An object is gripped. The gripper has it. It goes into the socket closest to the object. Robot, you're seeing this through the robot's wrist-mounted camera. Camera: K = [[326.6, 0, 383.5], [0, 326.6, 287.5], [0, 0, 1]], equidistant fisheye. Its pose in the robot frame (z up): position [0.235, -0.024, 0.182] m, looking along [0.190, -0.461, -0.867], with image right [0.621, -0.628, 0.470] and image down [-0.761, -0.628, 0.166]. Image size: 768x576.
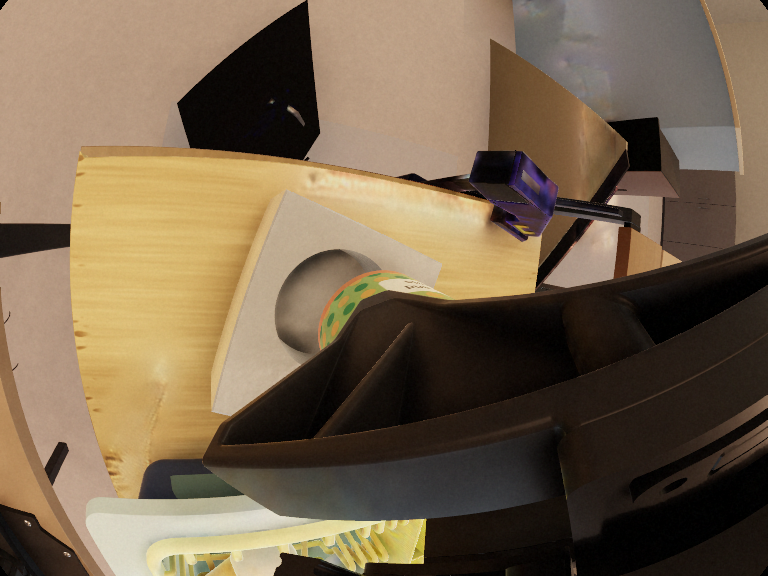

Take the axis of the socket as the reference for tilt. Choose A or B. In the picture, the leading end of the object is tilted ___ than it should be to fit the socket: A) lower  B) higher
B
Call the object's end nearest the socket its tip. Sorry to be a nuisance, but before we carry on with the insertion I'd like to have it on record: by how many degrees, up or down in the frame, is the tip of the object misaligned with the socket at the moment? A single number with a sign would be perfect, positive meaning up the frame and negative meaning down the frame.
+5°
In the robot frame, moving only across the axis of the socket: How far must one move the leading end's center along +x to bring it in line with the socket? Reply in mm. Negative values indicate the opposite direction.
-6
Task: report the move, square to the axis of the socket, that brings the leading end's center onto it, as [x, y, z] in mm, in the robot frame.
[-6.2, 17.2, 0.0]
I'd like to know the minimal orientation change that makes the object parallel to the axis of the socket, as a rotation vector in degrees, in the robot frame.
[2, 9, 0]
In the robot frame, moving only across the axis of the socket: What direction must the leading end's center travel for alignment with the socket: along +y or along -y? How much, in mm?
+y, 17 mm
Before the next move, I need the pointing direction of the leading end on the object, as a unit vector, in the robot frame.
[0.15, -0.03, -0.99]
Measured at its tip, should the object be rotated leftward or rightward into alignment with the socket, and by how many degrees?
Leftward, 7°
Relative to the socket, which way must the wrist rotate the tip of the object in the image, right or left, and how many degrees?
Left, 7 degrees
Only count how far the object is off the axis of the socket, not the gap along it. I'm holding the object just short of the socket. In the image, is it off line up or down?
down
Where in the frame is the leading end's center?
(378, 330)
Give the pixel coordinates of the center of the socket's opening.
(338, 313)
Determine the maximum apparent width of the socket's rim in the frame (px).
126 px
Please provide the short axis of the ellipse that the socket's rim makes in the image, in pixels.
115 px
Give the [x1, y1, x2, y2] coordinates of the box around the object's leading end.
[318, 270, 433, 383]
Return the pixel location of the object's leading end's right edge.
(432, 324)
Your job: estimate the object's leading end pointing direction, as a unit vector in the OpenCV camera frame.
[-0.35, -0.26, 0.90]
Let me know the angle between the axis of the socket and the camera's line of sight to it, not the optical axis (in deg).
25°
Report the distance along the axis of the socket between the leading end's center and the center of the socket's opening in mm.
12 mm
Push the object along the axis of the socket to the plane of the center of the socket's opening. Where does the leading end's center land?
(368, 323)
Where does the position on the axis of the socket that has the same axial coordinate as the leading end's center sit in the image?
(346, 319)
